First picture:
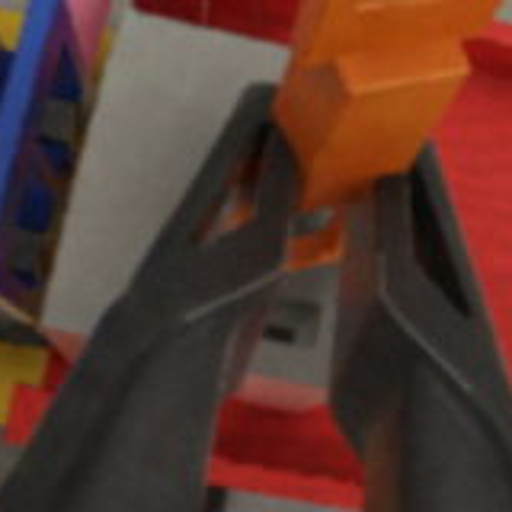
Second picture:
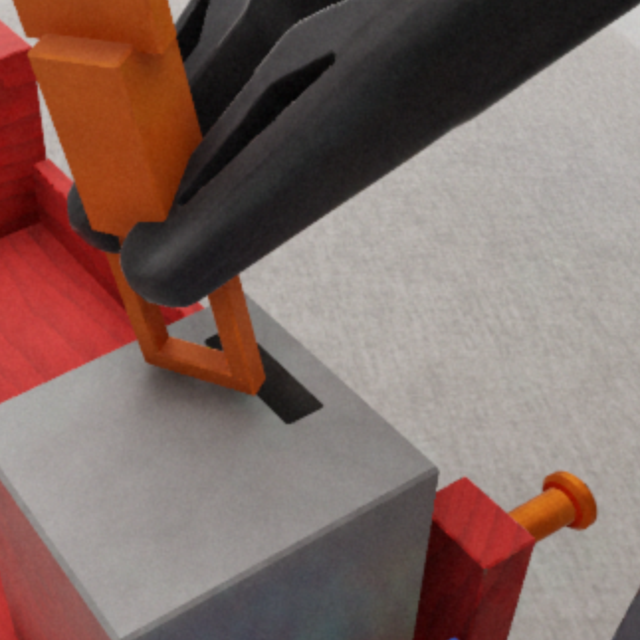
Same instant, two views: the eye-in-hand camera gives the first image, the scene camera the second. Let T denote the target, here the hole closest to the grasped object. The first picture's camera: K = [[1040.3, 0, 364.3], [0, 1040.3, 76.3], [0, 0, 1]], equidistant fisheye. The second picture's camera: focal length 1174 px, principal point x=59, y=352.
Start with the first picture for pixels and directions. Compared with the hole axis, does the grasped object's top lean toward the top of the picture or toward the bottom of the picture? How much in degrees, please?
10 degrees up
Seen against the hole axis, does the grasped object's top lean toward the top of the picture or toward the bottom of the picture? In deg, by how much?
10 degrees up
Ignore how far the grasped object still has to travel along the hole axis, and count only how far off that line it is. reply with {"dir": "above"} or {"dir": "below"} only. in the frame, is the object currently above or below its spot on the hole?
{"dir": "above"}
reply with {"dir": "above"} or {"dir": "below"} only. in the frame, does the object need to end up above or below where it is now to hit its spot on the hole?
{"dir": "below"}
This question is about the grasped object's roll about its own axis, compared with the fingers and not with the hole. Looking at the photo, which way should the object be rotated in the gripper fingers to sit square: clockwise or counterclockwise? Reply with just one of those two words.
clockwise
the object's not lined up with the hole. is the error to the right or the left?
to the right
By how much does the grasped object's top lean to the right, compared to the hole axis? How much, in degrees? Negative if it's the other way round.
+3
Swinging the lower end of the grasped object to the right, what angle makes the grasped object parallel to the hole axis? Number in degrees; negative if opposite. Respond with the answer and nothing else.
+3
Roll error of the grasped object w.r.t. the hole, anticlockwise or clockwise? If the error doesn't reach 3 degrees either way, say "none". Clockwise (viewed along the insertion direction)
Anticlockwise
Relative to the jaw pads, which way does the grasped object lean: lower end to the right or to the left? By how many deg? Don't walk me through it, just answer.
0 degrees
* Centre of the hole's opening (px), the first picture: x=245, y=311
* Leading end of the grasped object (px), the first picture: x=280, y=261
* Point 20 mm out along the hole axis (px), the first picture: x=263, y=282
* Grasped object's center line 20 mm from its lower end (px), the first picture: x=316, y=187
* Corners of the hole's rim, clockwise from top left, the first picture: x=175, y=273, x=323, y=305, x=315, y=349, x=165, y=317
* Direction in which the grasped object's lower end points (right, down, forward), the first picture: [-0.24, 0.51, 0.82]
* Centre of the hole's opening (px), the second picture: x=261, y=372
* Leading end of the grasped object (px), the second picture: x=204, y=370
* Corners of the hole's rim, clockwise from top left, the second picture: x=202, y=340, x=237, y=324, x=325, y=406, x=287, y=425
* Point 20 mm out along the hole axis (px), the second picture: x=261, y=238
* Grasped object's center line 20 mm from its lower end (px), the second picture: x=165, y=249
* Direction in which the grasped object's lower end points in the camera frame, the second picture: [0.29, 0.65, 0.71]
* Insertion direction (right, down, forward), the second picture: [0.12, 0.72, 0.68]
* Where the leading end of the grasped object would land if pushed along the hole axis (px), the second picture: x=204, y=381
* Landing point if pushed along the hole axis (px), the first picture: x=278, y=264
